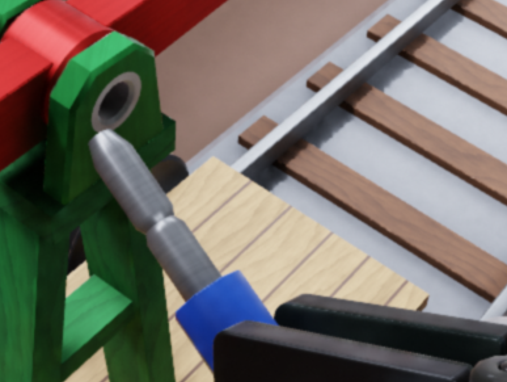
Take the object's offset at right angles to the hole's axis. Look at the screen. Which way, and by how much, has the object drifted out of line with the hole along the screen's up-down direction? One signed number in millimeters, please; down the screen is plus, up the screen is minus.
+6.3 mm
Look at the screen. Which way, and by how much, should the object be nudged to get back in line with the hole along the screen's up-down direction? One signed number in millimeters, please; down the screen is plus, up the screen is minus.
-6.3 mm
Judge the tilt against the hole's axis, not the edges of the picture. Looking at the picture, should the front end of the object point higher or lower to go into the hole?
lower
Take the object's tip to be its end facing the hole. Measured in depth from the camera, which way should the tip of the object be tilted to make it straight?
Away from the camera
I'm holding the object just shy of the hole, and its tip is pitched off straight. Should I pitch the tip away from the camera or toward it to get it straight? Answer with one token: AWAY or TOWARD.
AWAY
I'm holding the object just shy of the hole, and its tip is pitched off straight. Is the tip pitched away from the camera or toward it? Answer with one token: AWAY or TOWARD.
TOWARD
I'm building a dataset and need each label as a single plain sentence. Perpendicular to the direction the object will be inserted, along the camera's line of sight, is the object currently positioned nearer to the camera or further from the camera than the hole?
It is positioned nearer to the camera.
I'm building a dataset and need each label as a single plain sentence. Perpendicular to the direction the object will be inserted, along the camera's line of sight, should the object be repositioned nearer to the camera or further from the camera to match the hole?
It should be repositioned further from the camera.
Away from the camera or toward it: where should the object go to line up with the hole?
Away from it
